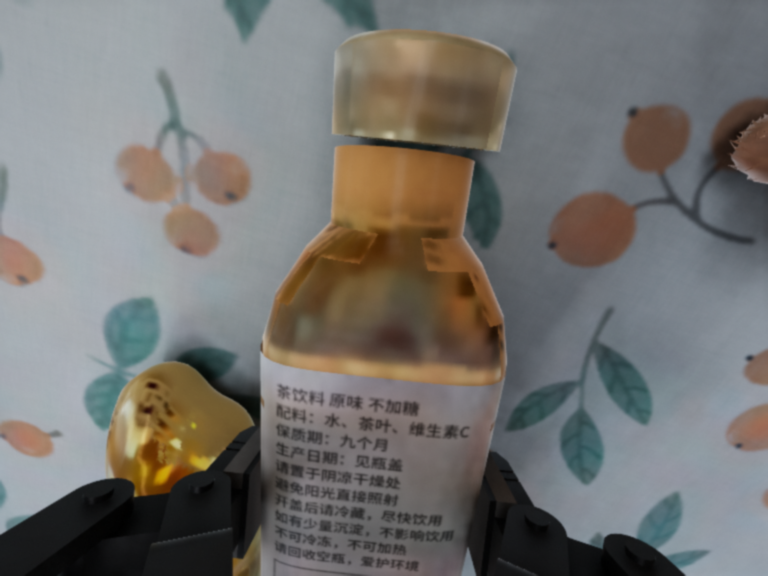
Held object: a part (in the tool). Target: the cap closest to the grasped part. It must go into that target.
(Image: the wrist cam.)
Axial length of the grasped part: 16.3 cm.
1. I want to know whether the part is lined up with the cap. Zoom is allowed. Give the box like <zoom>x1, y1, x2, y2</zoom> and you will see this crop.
<zoom>200, 70, 670, 540</zoom>
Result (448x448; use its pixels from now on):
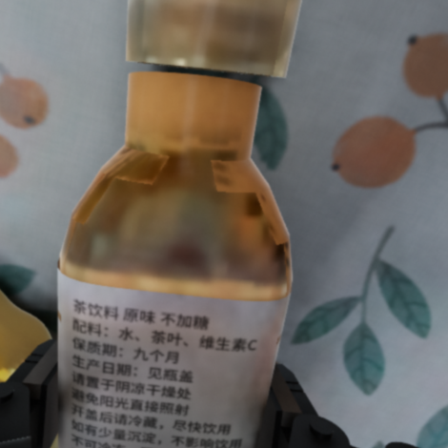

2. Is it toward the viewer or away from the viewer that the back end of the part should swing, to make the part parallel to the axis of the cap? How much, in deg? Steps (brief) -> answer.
If it were straight, the part would be seen about 91° from end-on
It's seen about 85° from end-on
Its back end leans 91 - 85 = 6° toward the viewer, so its leading end points away from the viewer
So: Away, 6°

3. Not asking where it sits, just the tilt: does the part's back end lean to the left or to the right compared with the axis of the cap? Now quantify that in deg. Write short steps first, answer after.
Leading end at (194, 82)
50 mm back along its center line: (176, 254)
If it were straight, that would be at (176, 246)
The difference has a component of 0.9 px to the right
At about 3.16 px/mm, that's 0.9 / 3.16 = 0.3 mm
Its back end leans asin(0.3 / 50) = 0° that way
So: 0°

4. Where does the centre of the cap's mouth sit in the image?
(204, 69)

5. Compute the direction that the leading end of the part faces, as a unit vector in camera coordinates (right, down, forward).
[0.10, -0.96, -0.28]

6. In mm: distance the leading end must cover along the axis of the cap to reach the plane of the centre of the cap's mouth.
3.3 mm
